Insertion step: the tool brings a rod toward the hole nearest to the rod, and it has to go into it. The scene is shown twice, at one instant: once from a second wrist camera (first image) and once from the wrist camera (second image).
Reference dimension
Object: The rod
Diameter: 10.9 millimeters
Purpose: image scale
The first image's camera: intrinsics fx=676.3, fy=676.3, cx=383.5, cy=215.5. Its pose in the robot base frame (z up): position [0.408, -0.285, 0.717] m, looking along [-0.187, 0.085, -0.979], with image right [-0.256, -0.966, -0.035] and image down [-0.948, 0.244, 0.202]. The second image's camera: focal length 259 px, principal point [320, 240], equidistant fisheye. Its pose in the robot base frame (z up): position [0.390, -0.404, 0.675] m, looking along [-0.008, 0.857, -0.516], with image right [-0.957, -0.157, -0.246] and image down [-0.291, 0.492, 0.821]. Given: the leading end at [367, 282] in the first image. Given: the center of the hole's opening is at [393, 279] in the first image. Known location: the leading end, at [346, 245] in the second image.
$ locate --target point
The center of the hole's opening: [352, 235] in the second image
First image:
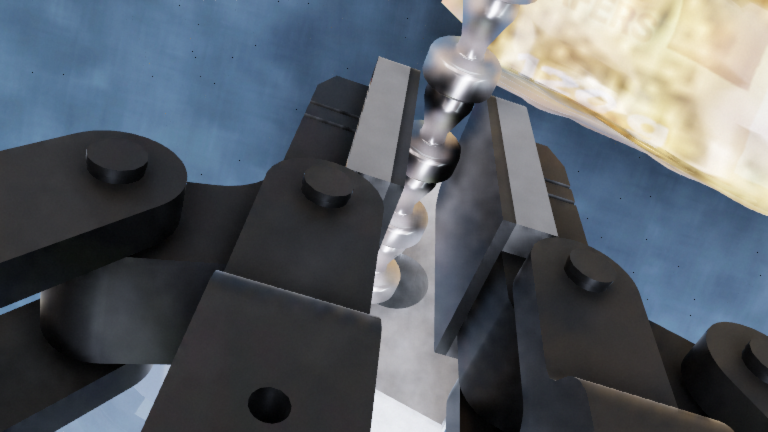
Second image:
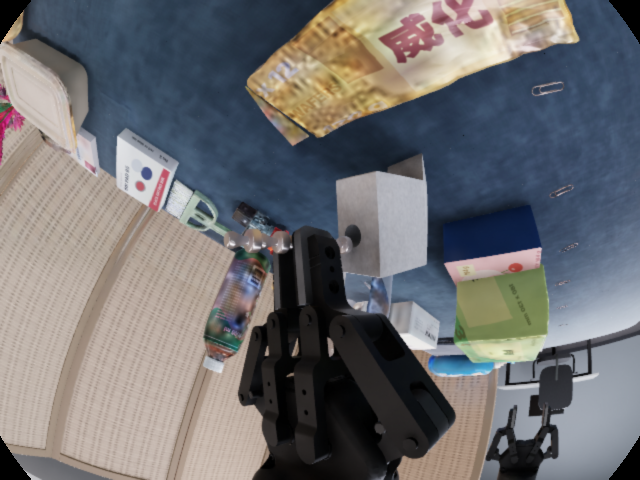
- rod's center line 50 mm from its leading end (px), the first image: [463, 66]
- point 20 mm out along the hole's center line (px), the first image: [410, 211]
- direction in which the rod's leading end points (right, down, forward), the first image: [-0.29, 0.69, 0.66]
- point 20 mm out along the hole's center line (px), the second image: [327, 238]
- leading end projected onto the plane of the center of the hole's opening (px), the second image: [349, 244]
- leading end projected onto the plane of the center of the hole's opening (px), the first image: [365, 290]
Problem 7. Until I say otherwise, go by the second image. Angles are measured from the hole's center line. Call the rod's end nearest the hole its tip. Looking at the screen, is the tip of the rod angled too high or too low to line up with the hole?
Too low
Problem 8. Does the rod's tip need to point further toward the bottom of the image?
No
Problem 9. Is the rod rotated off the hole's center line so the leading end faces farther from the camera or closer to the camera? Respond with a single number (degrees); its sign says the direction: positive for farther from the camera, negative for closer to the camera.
7
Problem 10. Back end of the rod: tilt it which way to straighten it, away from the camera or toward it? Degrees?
Away from the camera, 7°
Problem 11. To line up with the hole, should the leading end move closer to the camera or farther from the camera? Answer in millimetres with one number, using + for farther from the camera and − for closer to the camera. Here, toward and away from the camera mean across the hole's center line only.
-3.8
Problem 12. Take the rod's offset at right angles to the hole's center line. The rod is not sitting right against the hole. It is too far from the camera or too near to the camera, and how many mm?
Too far from the camera, by 3.8 mm.
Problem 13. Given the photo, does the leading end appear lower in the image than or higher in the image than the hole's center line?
lower
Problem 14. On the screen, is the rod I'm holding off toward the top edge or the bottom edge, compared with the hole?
bottom
